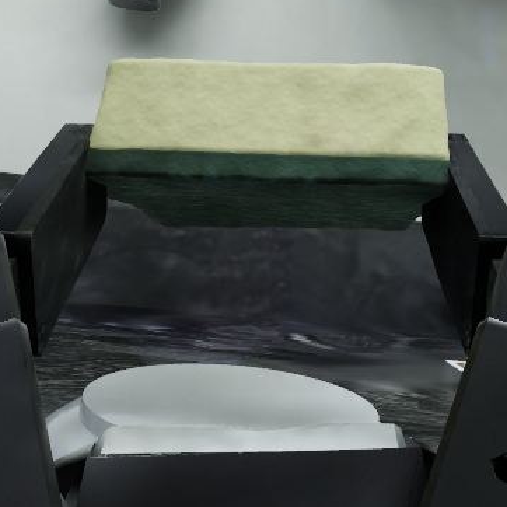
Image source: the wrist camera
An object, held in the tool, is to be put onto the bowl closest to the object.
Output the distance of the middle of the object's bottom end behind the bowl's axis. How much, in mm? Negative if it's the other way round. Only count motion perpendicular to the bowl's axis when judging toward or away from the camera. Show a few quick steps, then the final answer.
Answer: Leading end at (273,214), bowl at (235,398)
Gap along the axis ≈ 38.1 mm
Pushed straight on, it lands at (246,405)
Its miss has a component of 5.7 px toward the viewer
Scale that way ≈ 1.3 px/mm
Offset = 5.7 / 1.3 = 4.4 mm
=> -4.4
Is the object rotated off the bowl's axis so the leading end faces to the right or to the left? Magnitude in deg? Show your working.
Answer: Leading end at (273,214)
20 mm back along its center line: (279,128)
If it were straight, that would be at (285,127)
The difference has a component of 5.7 px to the left
At about 4.09 px/mm, that's 5.7 / 4.09 = 1.4 mm
Its tail end leans asin(1.4 / 20) = 4° that way, so its leading end points to the right
=> right, 4 degrees
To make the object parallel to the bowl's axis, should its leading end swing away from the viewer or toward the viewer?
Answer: away
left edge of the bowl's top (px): (85,384)
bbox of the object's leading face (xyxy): [51, 179, 458, 234]
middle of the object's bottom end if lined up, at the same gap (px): (262,212)
